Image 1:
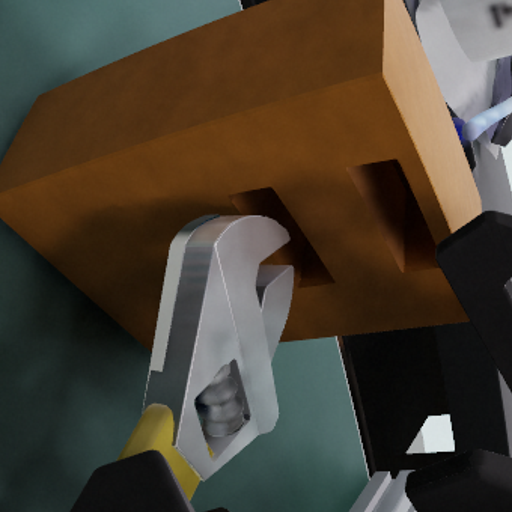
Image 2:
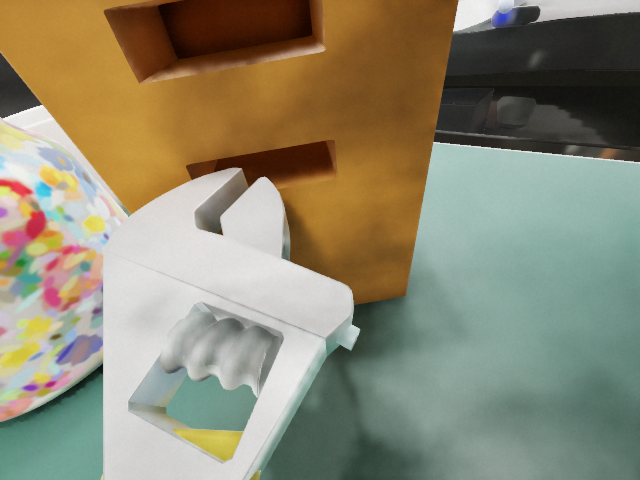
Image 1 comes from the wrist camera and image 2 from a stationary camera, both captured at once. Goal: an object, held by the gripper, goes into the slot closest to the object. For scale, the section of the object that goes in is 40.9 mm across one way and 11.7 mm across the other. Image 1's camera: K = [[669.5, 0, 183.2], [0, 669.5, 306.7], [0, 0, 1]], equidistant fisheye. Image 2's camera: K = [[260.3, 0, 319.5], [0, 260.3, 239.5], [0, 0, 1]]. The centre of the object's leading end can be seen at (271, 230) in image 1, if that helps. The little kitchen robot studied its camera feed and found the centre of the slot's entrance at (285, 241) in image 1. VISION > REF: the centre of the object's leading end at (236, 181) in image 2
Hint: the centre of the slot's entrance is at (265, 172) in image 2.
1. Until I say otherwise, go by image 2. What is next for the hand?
Tilt the object's rear end 5° right and 12° toward the camera, pivoting on its leading end. Roll it 4° counterclockwise, as seen from its rear end. Shift the object 7 mm right and 3 mm toward the camera. Then slide it straight in.
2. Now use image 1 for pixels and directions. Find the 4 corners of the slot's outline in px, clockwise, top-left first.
(227, 195), (270, 185), (336, 283), (297, 288)
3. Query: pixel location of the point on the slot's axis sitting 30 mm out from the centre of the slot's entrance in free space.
(267, 339)
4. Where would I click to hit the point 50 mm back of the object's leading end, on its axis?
(185, 388)
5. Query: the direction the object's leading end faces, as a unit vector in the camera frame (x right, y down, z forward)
[0.44, -0.74, 0.51]
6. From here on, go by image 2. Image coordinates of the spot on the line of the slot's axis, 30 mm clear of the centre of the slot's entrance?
(259, 245)
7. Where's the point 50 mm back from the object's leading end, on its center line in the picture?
(169, 383)
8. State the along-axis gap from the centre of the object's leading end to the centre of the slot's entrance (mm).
2 mm
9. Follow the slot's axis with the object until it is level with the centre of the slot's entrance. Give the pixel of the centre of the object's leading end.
(237, 176)
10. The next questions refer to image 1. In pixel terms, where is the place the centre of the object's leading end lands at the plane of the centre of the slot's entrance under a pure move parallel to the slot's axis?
(272, 223)
